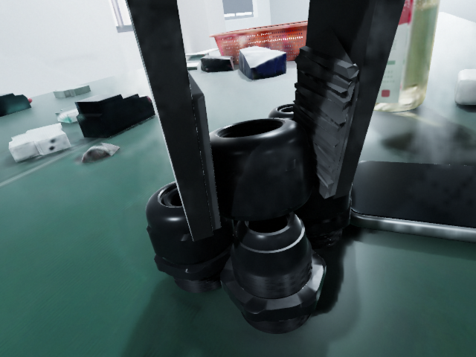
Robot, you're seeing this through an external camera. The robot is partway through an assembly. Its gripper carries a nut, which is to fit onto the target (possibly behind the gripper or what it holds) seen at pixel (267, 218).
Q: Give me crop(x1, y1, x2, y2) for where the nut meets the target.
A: crop(190, 120, 350, 280)
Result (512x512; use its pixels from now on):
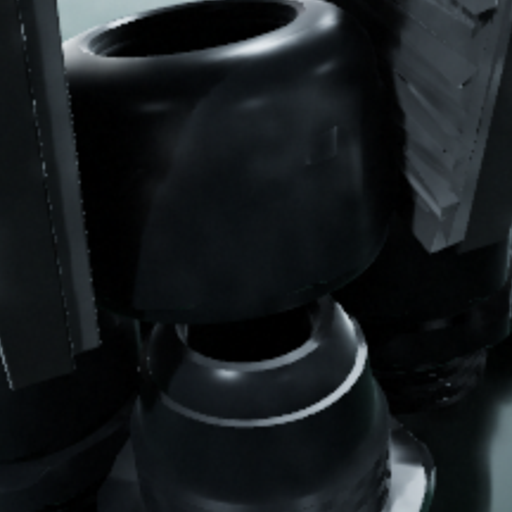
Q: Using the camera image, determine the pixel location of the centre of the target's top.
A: [247, 315]
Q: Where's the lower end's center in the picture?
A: [224, 242]
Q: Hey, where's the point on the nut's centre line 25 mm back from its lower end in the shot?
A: [193, 37]
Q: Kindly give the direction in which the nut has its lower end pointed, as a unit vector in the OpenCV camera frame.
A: [0.17, 0.92, 0.37]
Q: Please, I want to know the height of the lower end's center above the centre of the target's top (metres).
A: 0.007 m
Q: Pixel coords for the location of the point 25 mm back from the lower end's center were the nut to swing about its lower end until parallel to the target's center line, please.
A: [202, 43]
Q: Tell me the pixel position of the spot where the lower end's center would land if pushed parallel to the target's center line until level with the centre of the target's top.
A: [230, 293]
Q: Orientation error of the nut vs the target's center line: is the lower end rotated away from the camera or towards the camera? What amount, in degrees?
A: Towards, 6°
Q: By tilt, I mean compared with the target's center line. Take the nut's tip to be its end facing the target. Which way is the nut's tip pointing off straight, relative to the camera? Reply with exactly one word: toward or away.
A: toward
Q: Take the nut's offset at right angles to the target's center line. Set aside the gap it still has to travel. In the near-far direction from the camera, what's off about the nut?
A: It's too far from the camera.
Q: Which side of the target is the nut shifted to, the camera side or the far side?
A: The far side, 5 mm.
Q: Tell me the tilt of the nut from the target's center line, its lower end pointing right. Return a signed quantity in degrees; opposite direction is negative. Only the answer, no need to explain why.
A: +2
